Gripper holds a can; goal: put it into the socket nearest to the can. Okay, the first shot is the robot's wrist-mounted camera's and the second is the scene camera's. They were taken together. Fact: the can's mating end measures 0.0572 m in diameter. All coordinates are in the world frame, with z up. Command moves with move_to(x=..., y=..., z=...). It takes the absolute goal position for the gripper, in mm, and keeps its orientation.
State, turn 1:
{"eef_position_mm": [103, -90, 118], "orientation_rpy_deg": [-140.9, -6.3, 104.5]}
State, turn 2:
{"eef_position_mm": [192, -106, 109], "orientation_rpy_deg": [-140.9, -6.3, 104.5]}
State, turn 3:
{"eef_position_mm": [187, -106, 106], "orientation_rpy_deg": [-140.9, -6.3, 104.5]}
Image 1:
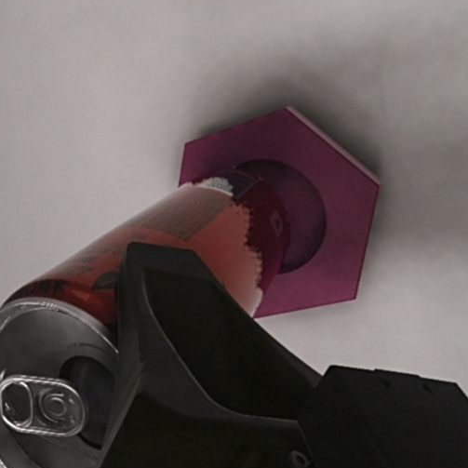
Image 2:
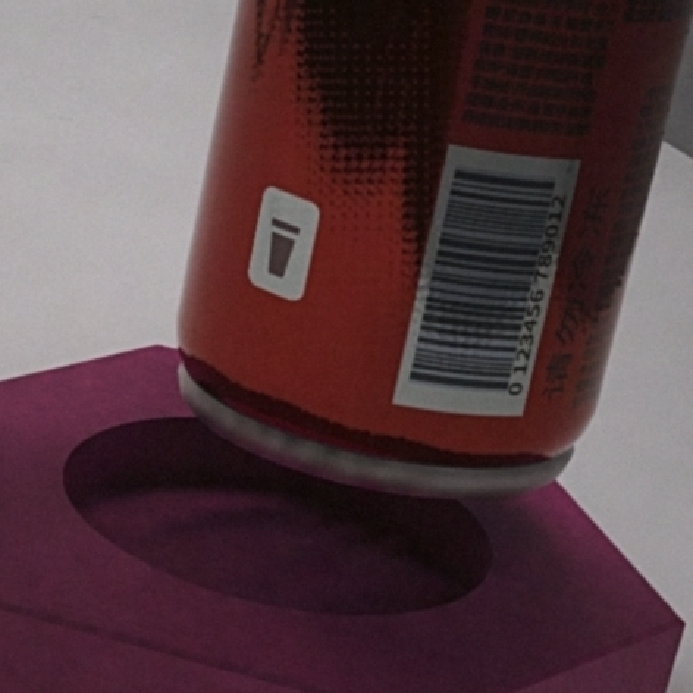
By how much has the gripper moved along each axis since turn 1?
[84, -16, -12]
